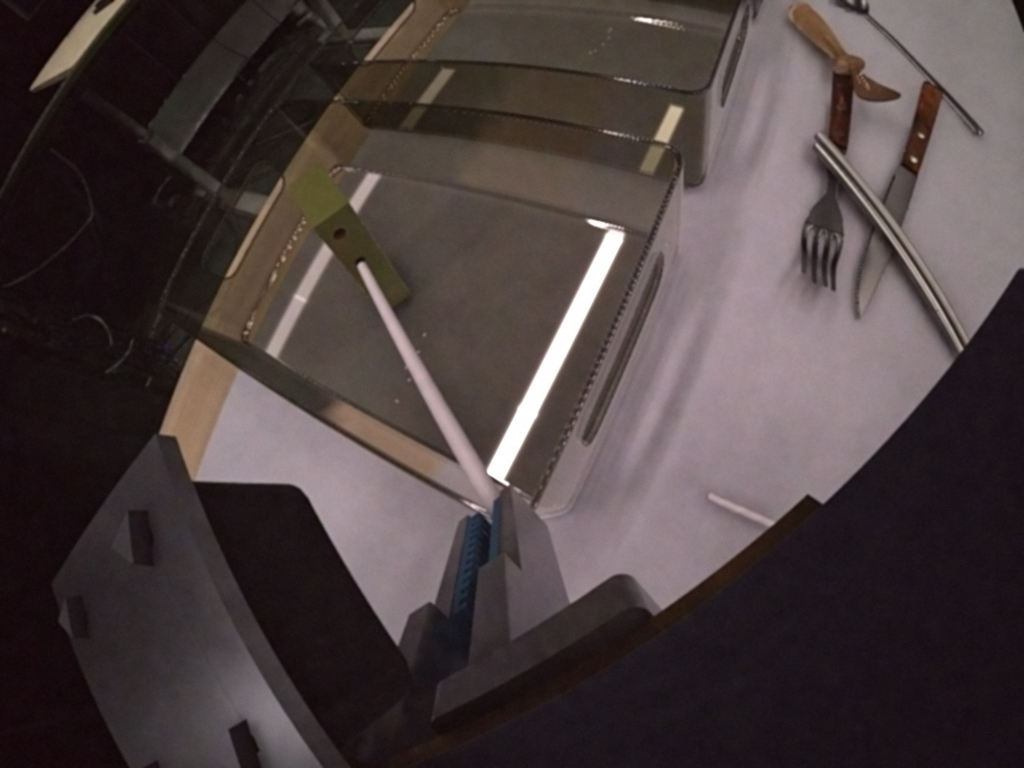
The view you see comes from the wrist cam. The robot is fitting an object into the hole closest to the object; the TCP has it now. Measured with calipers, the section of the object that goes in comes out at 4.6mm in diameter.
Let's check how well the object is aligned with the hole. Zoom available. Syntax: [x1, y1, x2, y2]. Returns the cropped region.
[290, 210, 410, 330]
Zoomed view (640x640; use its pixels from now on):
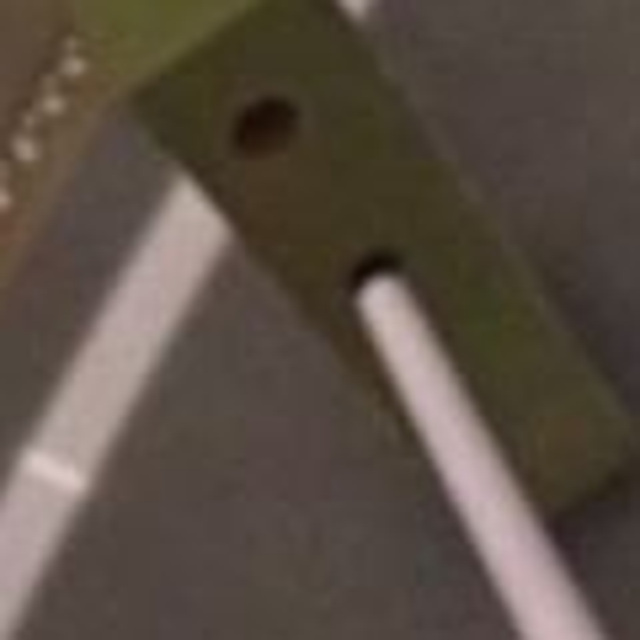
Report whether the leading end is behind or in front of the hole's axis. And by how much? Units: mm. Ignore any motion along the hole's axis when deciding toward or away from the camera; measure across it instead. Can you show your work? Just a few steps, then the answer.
Leading end at (381, 293), hole at (265, 127)
Gap along the axis ≈ 21.0 mm
Pushed straight in, it lands at (286, 147)
Its miss has a component of 28.9 px away from the viewer
Scale that way ≈ 8.17 px/mm
Offset = 28.9 / 8.17 = 3.5 mm
=> behind, 3.5 mm
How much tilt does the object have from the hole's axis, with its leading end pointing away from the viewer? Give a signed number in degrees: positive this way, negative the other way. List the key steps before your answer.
If it were straight, the object would be seen about 48° from end-on
It's seen about 38° from end-on
Its rear end leans 48 - 38 = 10° toward the viewer, so its leading end points away from the viewer
=> 10
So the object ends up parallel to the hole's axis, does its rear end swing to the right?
yes
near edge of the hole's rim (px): (250, 104)
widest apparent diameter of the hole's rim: 76 px
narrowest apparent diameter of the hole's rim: 54 px
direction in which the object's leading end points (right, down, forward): [-0.49, -0.71, 0.51]
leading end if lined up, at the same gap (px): (359, 273)
